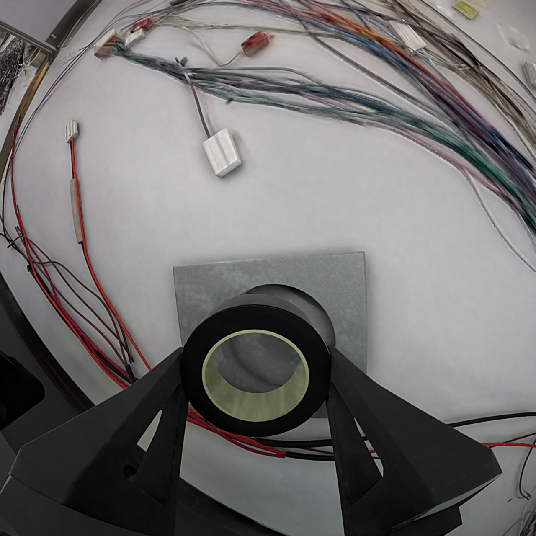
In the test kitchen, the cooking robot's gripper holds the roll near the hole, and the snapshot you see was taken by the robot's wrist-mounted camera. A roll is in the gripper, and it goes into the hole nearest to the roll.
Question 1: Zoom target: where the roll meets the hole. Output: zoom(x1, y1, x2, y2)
zoom(170, 230, 400, 460)
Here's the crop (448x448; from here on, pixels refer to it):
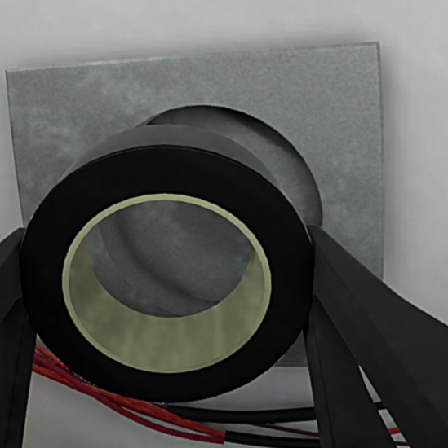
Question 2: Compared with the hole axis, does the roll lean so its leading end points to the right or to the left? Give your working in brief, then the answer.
Leading end at (168, 248)
20 mm back along its center line: (166, 289)
If it were straight, that would be at (138, 285)
The difference has a component of 26.7 px to the right
At about 5.06 px/mm, that's 26.7 / 5.06 = 5.3 mm
Its tail end leans asin(5.3 / 20) = 15° that way, so its leading end points to the left
Answer: Left
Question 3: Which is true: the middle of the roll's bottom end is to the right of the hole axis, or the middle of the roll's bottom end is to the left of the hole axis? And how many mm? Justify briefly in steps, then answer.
Leading end at (168, 248), hole at (204, 220)
Gap along the axis ≈ 20.7 mm
Pushed straight in, it lands at (191, 219)
Its miss has a component of 13.4 px to the left
Scale that way ≈ 3.74 px/mm
Offset = 13.4 / 3.74 = 3.6 mm
Answer: 3.6 mm left
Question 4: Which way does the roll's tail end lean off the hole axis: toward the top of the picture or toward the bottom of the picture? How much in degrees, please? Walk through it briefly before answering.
Leading end at (168, 248)
20 mm back along its center line: (166, 289)
If it were straight, that would be at (138, 285)
The difference has a component of 2.1 px toward the bottom of the picture
At about 4.58 px/mm, that's 2.1 / 4.58 = 0.5 mm
Its tail end leans asin(0.5 / 20) = 1° that way, so its leading end points toward the top of the picture
Answer: 1 deg down
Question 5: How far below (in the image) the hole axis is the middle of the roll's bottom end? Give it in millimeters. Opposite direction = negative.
-0.2
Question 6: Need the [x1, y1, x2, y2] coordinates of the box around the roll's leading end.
[44, 124, 294, 350]
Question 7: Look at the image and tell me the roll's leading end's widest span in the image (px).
250
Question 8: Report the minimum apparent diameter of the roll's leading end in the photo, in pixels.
225
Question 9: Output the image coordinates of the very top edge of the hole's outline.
(205, 104)
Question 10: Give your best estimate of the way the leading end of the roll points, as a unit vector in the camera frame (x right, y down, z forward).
[-0.02, -0.08, 1.00]
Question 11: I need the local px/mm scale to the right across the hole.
3.8
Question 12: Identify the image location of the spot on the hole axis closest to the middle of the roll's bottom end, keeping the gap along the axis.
(184, 250)
